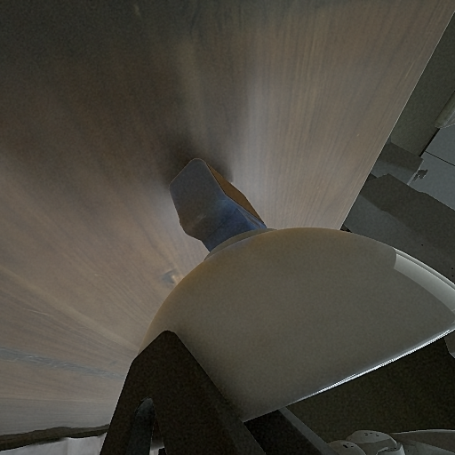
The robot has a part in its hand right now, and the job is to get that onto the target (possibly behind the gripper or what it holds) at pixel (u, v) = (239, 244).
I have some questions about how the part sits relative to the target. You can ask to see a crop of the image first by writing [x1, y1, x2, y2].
[160, 170, 400, 410]
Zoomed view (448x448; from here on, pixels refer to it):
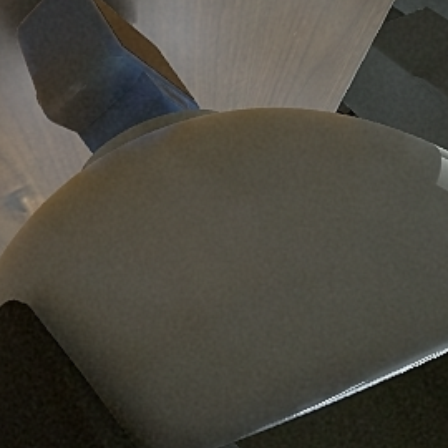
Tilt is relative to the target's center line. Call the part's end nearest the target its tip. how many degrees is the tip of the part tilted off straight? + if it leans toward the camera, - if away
+4°
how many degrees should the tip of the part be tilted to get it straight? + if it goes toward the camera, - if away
-4°
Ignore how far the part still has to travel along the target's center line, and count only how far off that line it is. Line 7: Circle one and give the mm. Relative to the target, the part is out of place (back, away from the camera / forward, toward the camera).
Back, away from the camera, 2 mm
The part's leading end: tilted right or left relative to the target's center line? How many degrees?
7° right
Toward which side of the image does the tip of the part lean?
Right
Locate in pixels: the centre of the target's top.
[148, 139]
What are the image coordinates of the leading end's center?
[158, 160]
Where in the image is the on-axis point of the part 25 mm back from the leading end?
[188, 231]
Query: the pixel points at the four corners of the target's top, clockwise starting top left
[98, 158], [163, 100], [195, 121], [135, 172]
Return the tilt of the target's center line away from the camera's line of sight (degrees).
58
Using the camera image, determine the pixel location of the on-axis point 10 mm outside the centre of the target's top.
[161, 161]
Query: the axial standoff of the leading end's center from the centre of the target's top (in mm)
8
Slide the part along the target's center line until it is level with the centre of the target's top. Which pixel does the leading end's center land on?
[148, 142]
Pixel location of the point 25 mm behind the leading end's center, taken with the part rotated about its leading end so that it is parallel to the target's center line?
[195, 225]
